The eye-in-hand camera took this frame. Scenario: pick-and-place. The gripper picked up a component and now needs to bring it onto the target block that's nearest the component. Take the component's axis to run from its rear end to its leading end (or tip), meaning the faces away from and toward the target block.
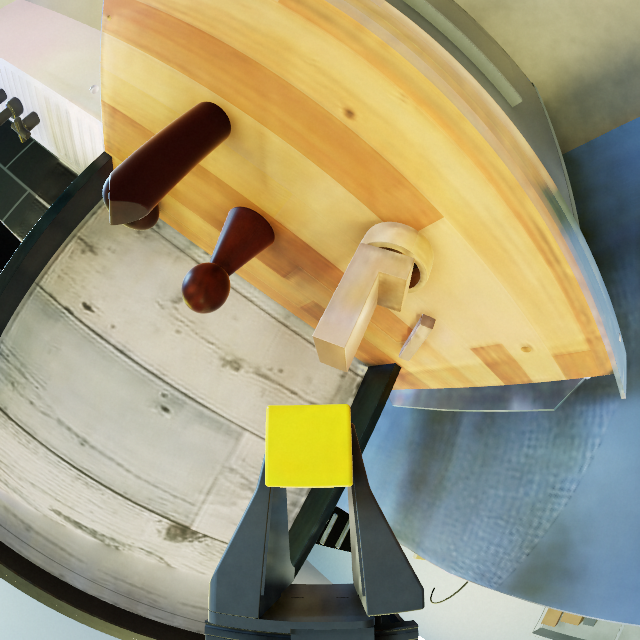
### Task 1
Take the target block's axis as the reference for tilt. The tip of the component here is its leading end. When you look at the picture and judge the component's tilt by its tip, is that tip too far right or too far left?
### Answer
The tip is too far left.
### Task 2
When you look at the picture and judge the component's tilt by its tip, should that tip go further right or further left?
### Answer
The tip should go further right.
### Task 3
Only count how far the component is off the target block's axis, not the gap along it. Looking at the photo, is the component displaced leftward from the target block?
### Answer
No
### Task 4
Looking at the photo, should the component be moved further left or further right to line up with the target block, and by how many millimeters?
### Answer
Further left, 4.3 mm
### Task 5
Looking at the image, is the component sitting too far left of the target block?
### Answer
No
